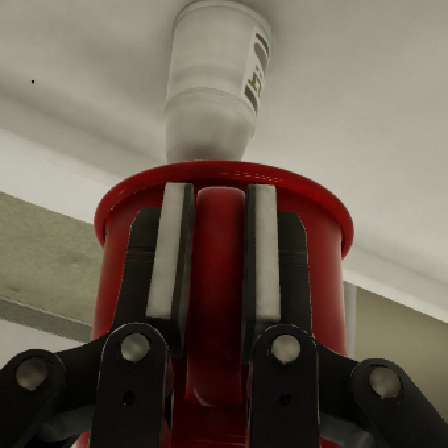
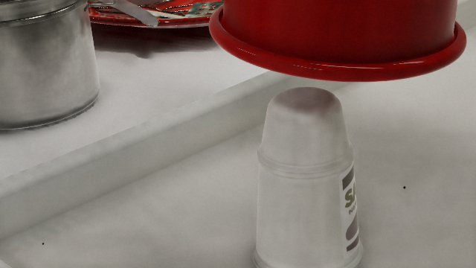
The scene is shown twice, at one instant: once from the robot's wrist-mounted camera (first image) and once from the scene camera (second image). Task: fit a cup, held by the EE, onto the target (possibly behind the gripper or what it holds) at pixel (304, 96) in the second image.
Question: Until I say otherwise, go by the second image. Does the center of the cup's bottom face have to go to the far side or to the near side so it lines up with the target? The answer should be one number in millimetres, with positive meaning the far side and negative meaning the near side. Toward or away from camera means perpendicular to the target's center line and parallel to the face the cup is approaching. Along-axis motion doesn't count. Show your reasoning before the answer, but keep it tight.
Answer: The second image: leading end at (335, 36), target at (304, 96)
The first image: leading end at (224, 230), target at (200, 171)
Let g be the gap along the axis, d the offset away from the second image's camera, and s the offset to the right in the second image
s ≈ 12.1 mm
In the second image it looks 21.2 mm out along the axis: 0.92 g + 0.39 d - 0.01 s = 21.2
In the first image it looks 19.2 mm out along the axis: 0.84 g - 0.51 d - 0.18 s = 19.2
Solving: g = 24.1 mm, d = -2.2 mm
Answer: 2.2
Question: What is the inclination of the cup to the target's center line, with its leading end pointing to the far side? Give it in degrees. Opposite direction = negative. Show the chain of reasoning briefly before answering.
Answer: If it were straight, the cup would be seen about 71° from end-on
It's seen about 71° from end-on
Its back end leans 71 - 71 = 0°
Answer: 0
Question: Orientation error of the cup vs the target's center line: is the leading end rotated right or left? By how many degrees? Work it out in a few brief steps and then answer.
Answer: Leading end at (335, 36)
10 mm back along its center line: (337, 10)
If it were straight, that would be at (334, 10)
The difference has a component of 2.7 px right
At about 2.81 px/mm, that's 2.7 / 2.81 = 1.0 mm
Its back end leans asin(1.0 / 10) = 6° that way, so its leading end points left
Answer: Left, 6°
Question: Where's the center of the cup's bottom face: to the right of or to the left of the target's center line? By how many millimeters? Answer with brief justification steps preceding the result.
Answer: Leading end at (335, 36), target at (304, 96)
Gap along the axis ≈ 24.1 mm
Pushed straight on, it lands at (336, 97)
Its miss has a component of 32.2 px right
Scale that way ≈ 2.66 px/mm
Offset = 32.2 / 2.66 = 12.1 mm
Answer: Right, 12.1 mm
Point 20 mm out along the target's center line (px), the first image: (192, 216)
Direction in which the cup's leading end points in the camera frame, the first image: [0.03, -0.86, 0.52]
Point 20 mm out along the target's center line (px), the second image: (302, 46)
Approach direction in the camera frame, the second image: [0.06, 0.90, 0.43]
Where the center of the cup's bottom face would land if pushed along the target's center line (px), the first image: (232, 174)
